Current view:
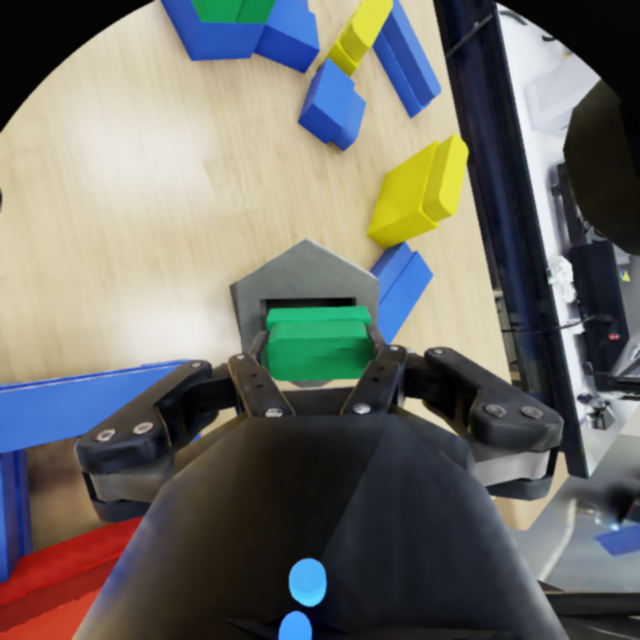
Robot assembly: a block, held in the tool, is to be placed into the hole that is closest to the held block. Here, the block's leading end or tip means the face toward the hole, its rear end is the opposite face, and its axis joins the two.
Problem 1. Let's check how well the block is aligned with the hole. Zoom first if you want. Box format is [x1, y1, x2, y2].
[230, 210, 420, 400]
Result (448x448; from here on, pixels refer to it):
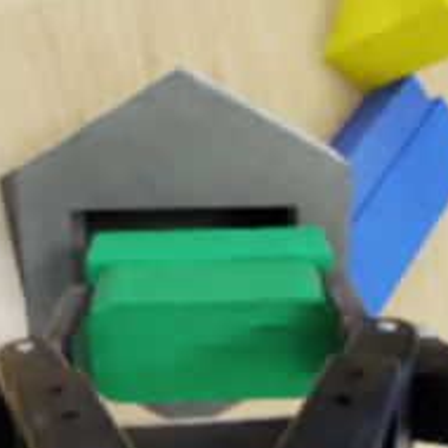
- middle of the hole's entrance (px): (185, 263)
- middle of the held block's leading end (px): (208, 280)
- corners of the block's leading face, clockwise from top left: (93, 232), (321, 226), (317, 324), (102, 330)
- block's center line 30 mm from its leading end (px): (210, 332)
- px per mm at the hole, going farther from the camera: 3.2
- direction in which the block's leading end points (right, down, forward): [-0.02, -0.41, 0.91]
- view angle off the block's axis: 26°
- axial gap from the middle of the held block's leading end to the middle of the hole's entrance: 7 mm
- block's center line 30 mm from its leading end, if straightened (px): (209, 320)
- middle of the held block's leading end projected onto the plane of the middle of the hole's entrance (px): (208, 272)
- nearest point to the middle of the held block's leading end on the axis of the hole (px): (184, 271)

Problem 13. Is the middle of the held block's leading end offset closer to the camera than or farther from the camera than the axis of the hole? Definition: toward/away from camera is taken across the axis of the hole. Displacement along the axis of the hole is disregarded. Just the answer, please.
farther

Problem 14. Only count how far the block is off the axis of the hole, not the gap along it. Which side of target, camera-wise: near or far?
Far.

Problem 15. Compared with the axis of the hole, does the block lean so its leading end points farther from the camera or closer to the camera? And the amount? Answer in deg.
closer, 7°

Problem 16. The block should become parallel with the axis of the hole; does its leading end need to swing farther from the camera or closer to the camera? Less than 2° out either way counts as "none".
farther

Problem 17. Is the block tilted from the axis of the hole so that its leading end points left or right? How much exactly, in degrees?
left, 1°
